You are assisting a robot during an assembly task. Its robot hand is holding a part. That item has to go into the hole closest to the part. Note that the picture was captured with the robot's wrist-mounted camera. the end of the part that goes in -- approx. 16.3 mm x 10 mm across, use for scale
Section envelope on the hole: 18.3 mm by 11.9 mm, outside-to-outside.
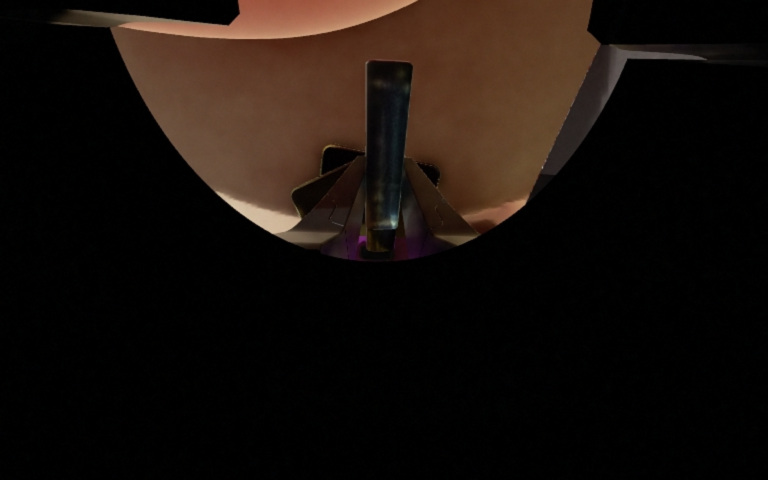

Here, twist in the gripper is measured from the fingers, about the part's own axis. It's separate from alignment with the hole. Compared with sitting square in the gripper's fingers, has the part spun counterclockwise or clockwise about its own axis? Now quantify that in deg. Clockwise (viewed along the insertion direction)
counterclockwise, 3 degrees
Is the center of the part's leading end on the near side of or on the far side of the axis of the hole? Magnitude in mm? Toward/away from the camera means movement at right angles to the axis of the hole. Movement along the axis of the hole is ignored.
far side, 2.1 mm
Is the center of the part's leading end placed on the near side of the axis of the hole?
no
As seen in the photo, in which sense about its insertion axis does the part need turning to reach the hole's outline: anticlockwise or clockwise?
clockwise
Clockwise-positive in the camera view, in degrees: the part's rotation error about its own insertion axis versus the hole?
-5°
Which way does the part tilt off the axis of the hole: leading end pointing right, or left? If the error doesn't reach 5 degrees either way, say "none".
none
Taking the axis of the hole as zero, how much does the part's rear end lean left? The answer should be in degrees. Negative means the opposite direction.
0
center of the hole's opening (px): [376, 252]
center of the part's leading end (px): [380, 247]
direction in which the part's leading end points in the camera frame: [-0.05, 0.78, 0.62]
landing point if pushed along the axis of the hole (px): [380, 250]
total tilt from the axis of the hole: 2 degrees
